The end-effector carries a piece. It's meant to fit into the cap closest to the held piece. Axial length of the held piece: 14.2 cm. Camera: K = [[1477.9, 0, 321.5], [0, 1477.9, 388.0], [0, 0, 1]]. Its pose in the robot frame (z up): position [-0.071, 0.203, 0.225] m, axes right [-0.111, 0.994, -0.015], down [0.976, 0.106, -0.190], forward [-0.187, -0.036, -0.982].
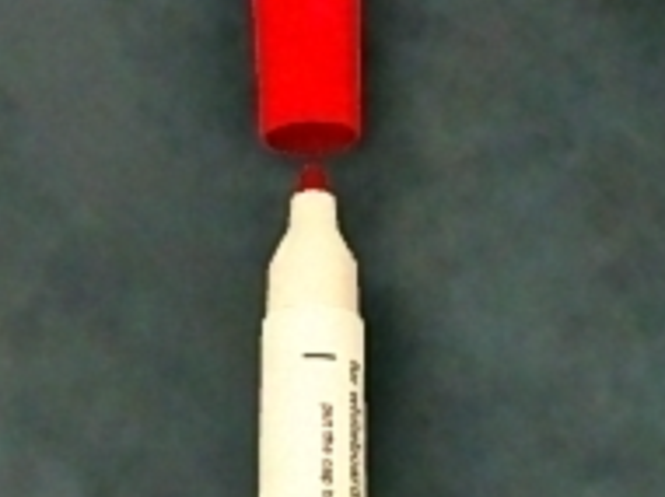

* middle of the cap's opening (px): [311, 137]
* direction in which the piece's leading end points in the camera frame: [0.00, -0.93, 0.38]
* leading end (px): [313, 166]

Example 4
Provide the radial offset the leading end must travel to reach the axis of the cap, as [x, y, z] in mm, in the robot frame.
[0.0, -0.2, -5.4]

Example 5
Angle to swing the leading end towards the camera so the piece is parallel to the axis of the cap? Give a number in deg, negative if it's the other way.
11

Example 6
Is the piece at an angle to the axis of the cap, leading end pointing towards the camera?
no
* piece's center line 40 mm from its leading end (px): [312, 415]

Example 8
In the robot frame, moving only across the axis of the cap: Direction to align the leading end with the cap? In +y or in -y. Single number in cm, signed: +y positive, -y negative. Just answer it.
-0.02

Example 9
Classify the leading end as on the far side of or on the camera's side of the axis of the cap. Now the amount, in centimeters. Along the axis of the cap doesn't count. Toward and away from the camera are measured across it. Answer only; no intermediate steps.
camera's side, 0.54 cm
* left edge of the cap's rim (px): [267, 139]

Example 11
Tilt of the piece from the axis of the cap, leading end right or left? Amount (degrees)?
right, 2°

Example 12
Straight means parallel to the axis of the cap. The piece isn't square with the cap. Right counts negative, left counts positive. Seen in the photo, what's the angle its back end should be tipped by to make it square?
-2°

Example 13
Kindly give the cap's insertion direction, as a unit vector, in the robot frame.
[-0.99, -0.15, 0.00]

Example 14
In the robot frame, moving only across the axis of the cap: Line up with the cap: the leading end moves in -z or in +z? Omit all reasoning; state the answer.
-z
